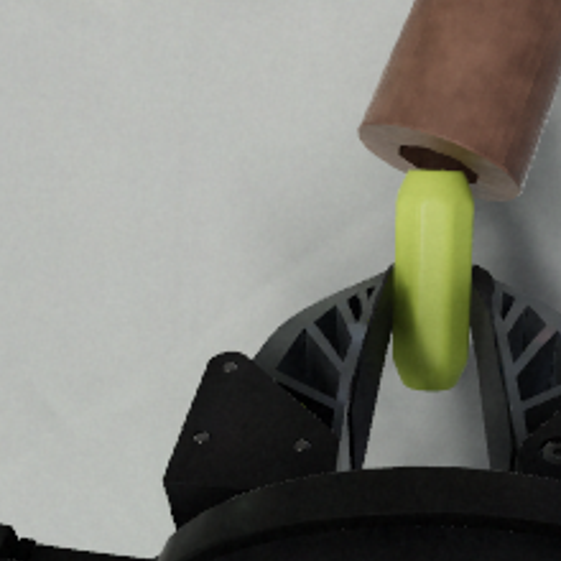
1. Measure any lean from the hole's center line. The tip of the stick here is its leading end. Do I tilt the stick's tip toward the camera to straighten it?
No.

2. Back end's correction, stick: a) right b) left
b

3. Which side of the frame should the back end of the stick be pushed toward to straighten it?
Left

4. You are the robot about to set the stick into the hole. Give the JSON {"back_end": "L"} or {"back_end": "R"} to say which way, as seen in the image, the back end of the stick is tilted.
{"back_end": "R"}
